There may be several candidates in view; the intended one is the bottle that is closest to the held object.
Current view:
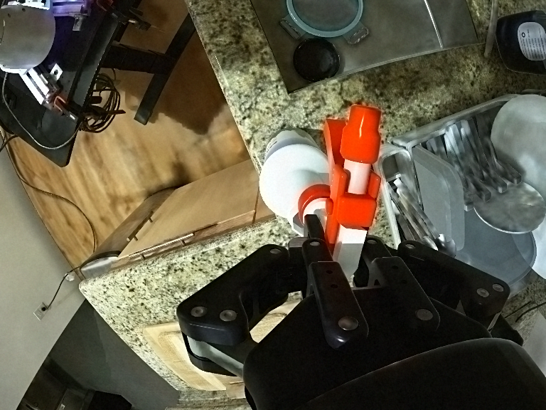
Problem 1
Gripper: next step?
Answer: Move the held object 12.5 mm to the left and 13.7 mm further from the camera. Then guide it straight on.
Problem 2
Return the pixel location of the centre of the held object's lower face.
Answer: (319, 204)
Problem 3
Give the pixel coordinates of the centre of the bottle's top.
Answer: (307, 221)
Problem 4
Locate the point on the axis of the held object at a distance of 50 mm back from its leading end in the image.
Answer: (331, 240)
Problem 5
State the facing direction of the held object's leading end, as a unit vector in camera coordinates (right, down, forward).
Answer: [0.01, -0.42, 0.91]
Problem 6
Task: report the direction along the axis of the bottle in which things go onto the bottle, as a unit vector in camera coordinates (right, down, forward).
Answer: [0.01, -0.41, 0.91]
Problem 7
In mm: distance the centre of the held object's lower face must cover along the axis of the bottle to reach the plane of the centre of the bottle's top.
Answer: 5.1 mm
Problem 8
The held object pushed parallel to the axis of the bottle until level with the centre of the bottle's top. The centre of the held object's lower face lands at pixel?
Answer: (318, 202)
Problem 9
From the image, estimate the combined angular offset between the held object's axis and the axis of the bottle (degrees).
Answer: 1°
